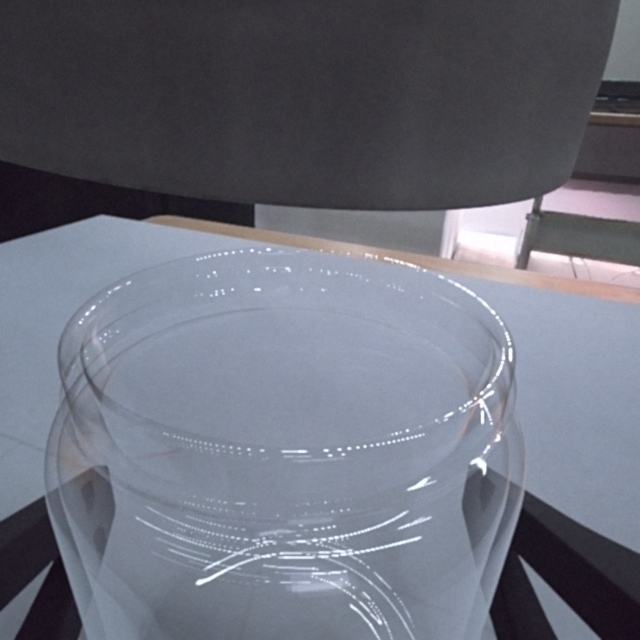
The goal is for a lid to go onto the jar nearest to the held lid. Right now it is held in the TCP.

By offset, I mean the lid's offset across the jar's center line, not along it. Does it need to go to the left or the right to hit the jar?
right
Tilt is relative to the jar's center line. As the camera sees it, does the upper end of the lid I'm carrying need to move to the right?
No
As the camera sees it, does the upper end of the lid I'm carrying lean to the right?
Yes
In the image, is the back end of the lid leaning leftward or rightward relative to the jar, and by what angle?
Rightward, 5°
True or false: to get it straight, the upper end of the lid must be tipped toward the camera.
False
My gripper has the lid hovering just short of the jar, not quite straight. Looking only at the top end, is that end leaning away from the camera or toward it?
Toward the camera.
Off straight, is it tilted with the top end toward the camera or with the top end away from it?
Top toward
